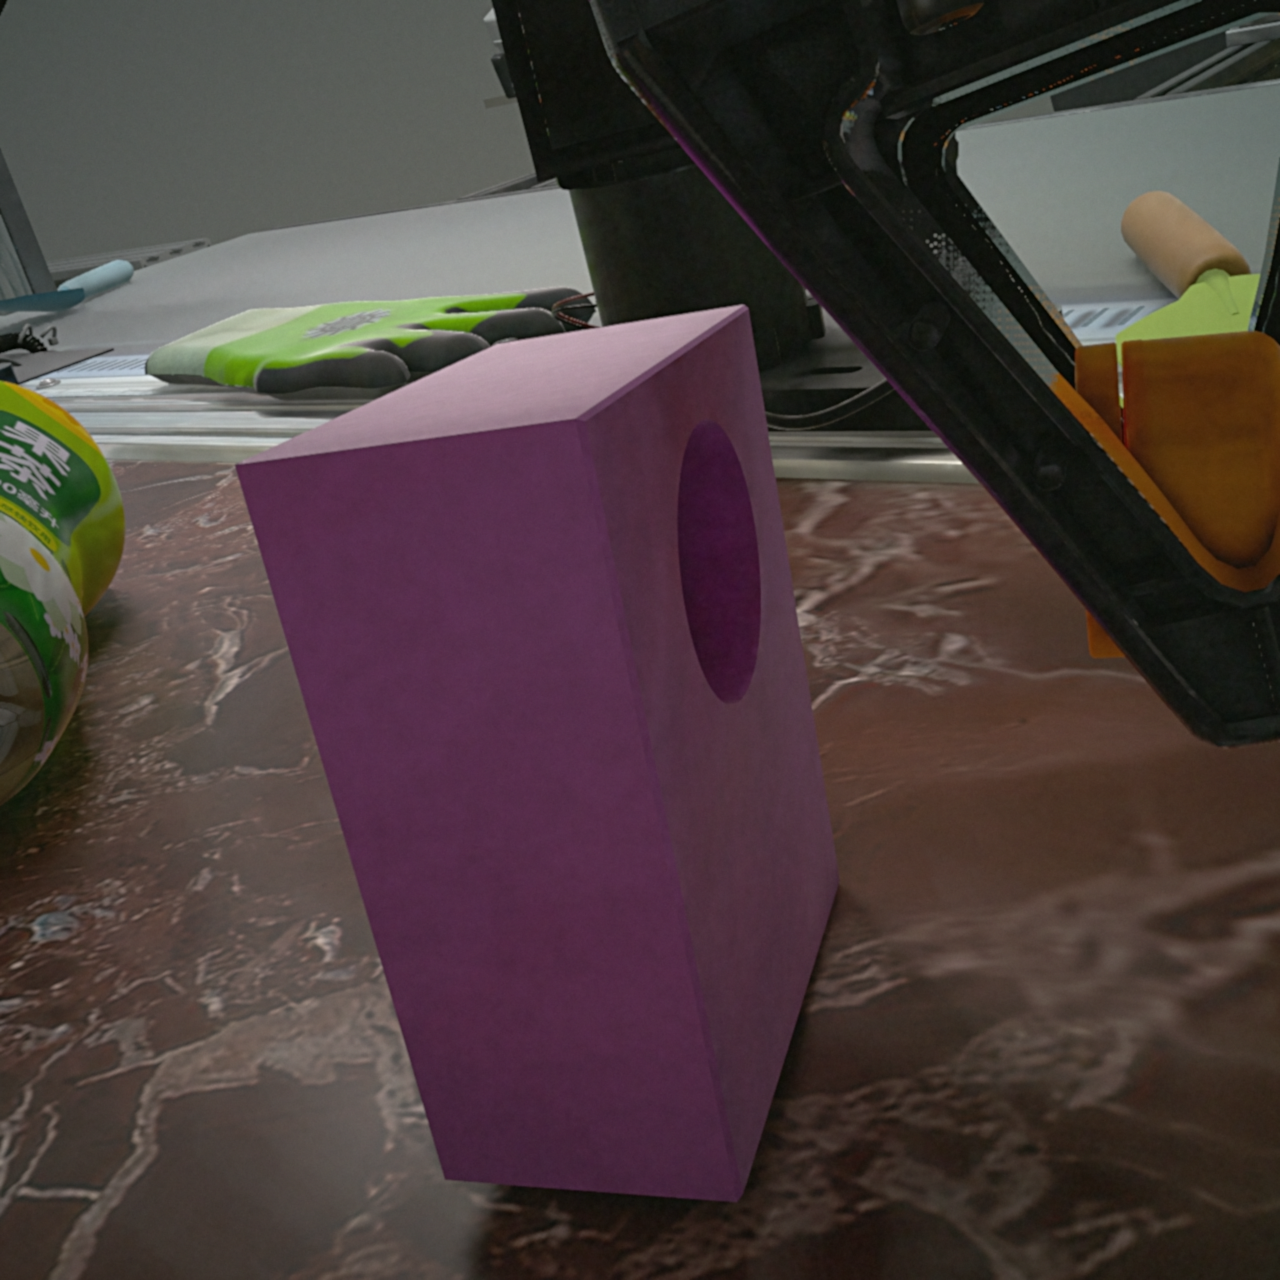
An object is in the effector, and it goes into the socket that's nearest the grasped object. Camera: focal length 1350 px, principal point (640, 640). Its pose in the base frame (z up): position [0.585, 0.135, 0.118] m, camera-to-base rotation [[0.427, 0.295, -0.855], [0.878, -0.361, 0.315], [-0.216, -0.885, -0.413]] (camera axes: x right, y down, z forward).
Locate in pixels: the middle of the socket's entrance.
(723, 562)
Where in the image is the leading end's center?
(1083, 503)
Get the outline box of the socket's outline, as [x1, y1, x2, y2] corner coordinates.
[677, 419, 760, 704]
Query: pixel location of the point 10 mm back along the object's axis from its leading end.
(1193, 495)
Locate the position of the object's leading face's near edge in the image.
(1079, 502)
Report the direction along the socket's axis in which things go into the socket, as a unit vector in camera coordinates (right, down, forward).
[-0.94, 0.07, 0.34]
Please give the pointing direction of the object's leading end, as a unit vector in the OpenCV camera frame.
[-0.94, 0.04, 0.34]
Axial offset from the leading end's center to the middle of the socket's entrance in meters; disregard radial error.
0.0384 m
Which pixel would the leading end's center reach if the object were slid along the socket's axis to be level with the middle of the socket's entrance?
(710, 540)
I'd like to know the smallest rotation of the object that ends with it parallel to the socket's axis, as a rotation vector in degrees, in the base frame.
[1, -1, 0]
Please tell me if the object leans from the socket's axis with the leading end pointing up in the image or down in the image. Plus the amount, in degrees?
1.5° up
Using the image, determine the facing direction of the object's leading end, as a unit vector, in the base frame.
[-0.68, -0.74, 0.03]
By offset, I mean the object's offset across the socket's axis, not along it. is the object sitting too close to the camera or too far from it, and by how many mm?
too close to the camera, 4.3 mm
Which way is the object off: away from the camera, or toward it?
toward
